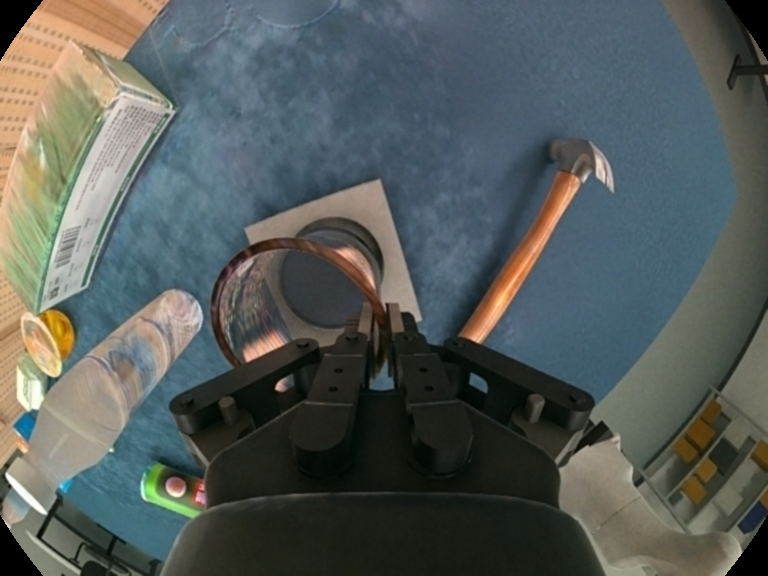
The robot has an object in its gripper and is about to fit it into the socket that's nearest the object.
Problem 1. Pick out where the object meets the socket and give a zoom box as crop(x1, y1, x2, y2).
crop(250, 110, 500, 360)
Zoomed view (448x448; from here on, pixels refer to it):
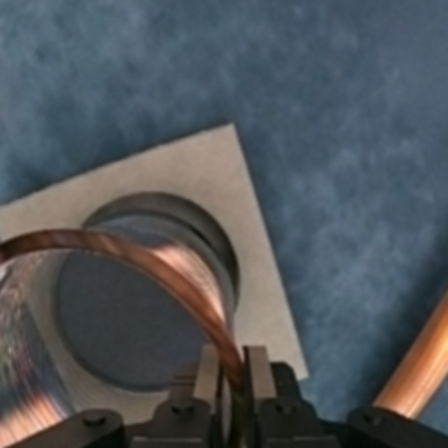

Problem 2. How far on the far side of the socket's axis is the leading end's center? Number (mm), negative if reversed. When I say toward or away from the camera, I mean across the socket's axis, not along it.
5

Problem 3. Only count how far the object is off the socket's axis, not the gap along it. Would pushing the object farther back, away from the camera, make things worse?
Yes

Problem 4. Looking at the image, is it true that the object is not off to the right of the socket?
Yes

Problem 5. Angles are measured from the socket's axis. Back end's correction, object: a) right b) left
a

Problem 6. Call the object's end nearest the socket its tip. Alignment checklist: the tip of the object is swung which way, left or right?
right

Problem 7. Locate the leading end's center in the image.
(141, 303)

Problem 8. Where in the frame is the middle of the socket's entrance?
(151, 283)

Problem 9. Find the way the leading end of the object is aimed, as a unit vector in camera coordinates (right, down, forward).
[0.02, -0.29, 0.96]

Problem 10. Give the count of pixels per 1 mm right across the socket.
2.2

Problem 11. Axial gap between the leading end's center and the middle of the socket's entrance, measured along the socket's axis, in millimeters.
Can't tell exactly at this size: probably 0 to 20 mm. A closer look would settle it.

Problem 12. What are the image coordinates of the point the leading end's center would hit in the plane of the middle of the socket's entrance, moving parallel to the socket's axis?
(143, 293)

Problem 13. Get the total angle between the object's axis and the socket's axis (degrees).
8.2
